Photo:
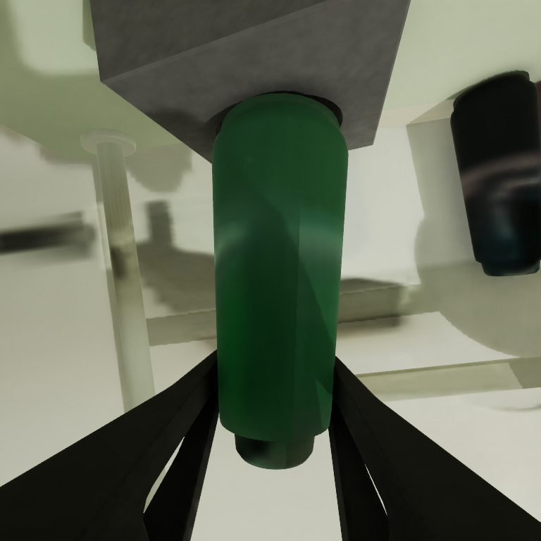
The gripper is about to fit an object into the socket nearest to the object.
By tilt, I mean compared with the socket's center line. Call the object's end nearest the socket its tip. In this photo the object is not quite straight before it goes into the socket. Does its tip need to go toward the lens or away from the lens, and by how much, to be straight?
Toward the lens, 10°
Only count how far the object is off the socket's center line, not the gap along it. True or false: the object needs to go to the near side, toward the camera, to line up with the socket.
False
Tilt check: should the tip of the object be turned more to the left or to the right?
left
